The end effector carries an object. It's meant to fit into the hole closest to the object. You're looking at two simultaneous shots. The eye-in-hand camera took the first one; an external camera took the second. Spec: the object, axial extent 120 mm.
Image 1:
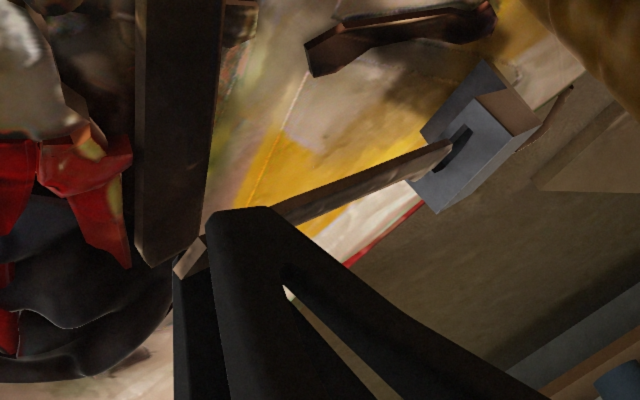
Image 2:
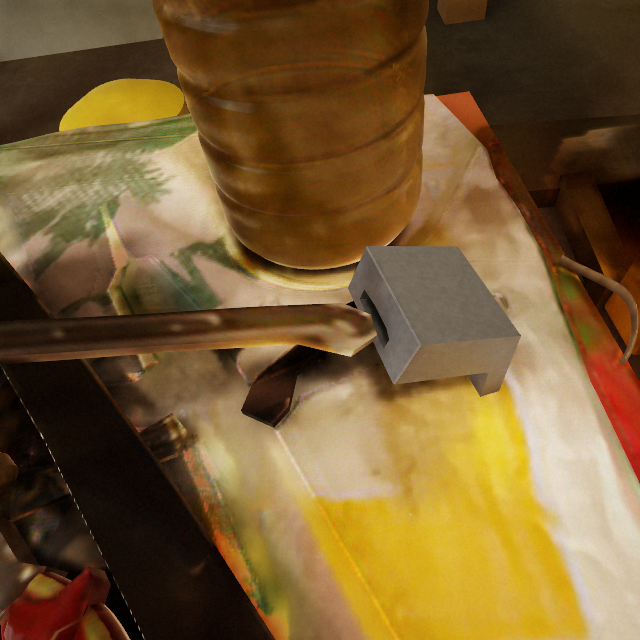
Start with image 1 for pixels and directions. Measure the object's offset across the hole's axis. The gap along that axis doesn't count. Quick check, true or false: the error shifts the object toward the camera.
False
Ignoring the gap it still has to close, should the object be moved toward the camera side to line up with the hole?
Yes
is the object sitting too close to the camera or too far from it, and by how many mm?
too far from the camera, 2.8 mm
